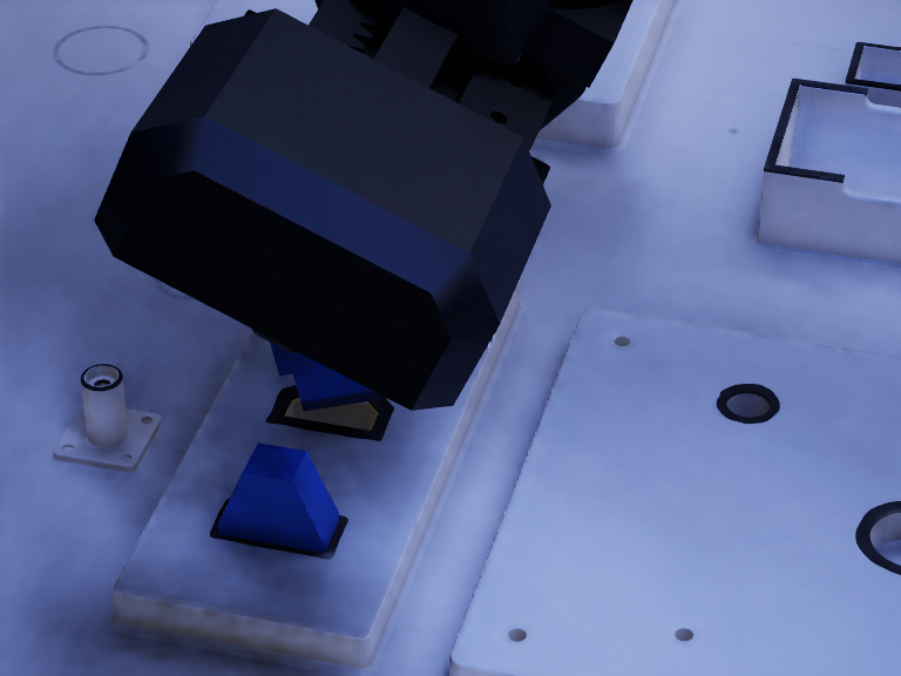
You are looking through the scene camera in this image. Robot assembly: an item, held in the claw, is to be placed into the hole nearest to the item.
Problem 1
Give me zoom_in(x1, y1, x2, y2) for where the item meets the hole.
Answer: zoom_in(260, 310, 480, 530)
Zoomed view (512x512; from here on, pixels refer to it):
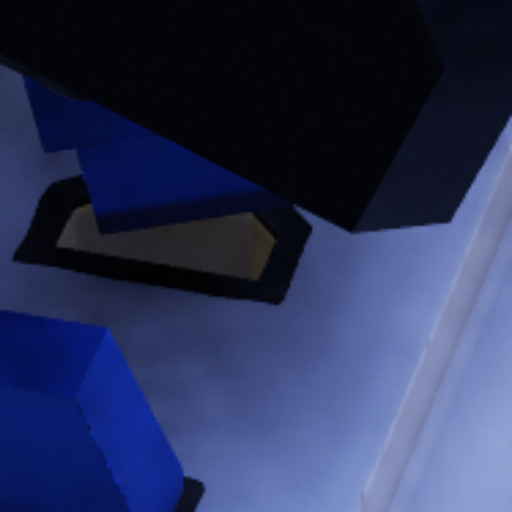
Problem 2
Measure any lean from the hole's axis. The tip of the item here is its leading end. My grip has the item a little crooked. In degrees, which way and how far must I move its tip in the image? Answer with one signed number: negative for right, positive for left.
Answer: 11°
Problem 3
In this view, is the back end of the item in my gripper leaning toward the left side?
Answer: Yes
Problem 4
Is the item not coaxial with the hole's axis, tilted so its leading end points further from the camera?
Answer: No
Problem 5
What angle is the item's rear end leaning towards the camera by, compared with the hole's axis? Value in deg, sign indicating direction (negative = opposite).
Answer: -5
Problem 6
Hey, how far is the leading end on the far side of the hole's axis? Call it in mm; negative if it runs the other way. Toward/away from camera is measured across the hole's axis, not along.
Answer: -1.7
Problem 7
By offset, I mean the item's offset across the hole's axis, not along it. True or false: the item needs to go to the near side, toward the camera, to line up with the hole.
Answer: False
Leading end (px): [198, 195]
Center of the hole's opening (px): [172, 230]
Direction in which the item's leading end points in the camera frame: [0.20, 0.82, 0.53]
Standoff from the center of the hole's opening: 5.2 mm
